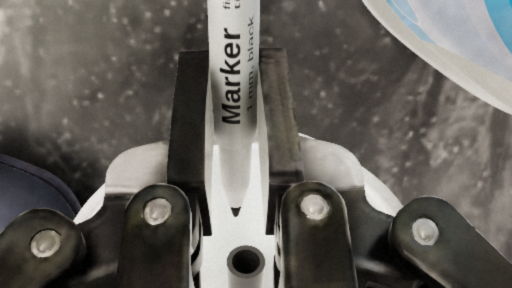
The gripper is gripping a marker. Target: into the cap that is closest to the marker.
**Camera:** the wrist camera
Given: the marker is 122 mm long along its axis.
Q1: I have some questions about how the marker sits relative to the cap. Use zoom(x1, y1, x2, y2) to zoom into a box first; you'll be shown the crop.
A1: zoom(140, 118, 310, 288)
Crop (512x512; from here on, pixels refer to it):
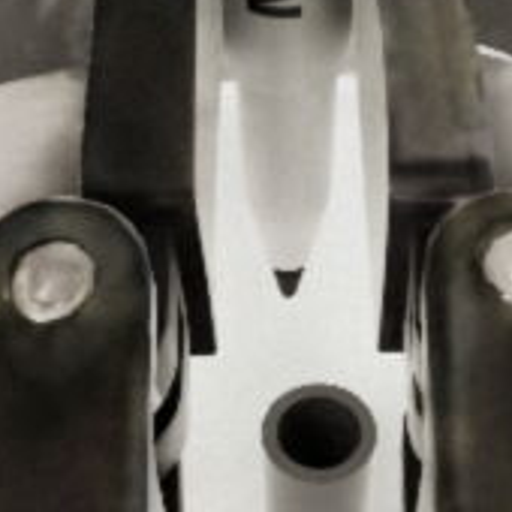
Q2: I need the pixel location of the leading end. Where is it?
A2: [288, 294]
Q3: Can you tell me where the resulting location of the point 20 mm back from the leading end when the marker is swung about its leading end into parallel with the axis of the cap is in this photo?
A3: [289, 160]
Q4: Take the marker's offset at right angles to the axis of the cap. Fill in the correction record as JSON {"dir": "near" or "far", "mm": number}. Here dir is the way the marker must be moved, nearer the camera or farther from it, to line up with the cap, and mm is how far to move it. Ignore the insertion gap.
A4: {"dir": "far", "mm": 2.1}
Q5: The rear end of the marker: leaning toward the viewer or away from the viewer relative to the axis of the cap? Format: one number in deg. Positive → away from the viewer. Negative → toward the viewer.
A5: -1
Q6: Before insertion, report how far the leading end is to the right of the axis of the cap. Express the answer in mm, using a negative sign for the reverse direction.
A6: -3.4
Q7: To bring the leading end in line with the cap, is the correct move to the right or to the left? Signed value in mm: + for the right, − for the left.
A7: 3.4
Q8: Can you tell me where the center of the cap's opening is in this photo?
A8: [319, 432]
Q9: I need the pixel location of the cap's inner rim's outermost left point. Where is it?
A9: [276, 431]
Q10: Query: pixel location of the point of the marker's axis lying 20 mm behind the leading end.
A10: [287, 164]
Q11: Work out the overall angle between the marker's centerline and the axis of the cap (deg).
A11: 1
